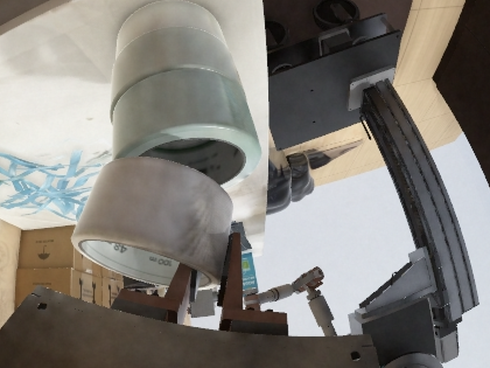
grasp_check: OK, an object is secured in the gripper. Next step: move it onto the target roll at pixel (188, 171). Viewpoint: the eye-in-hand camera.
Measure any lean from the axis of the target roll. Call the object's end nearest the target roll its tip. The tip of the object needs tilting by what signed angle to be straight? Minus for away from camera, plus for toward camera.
+7°
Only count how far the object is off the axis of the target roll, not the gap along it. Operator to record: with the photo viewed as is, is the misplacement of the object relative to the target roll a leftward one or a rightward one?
Leftward
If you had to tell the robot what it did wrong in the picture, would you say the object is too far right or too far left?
I'd say it's too far left.
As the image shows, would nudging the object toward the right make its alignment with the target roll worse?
No
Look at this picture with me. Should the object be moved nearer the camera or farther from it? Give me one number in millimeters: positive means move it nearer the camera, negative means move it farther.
-4 mm
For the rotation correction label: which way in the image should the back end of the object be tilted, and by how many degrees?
Right, 19°
